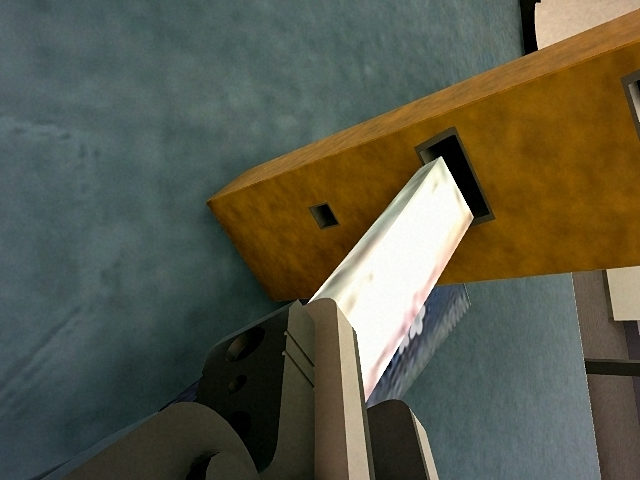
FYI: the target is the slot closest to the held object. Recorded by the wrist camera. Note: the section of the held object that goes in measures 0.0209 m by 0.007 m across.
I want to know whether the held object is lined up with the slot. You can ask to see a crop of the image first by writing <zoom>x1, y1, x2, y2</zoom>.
<zoom>250, 80, 560, 390</zoom>
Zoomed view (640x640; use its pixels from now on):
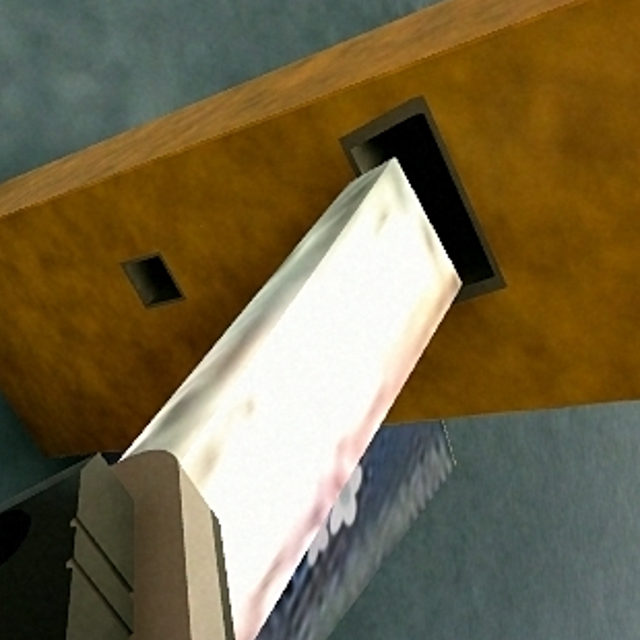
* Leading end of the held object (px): (407, 228)
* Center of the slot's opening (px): (422, 211)
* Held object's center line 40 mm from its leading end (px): (253, 451)
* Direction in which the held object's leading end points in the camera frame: [0.54, -0.63, 0.55]
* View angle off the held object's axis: 43.1°
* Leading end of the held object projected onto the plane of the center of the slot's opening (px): (420, 208)

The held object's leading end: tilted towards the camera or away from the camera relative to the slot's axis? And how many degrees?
Towards, 7.6°

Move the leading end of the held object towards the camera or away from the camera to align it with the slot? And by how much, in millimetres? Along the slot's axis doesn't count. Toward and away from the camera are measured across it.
Away, 0.2 mm

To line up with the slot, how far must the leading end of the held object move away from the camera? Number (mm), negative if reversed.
0.2
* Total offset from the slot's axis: 0.5 mm
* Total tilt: 7.6°
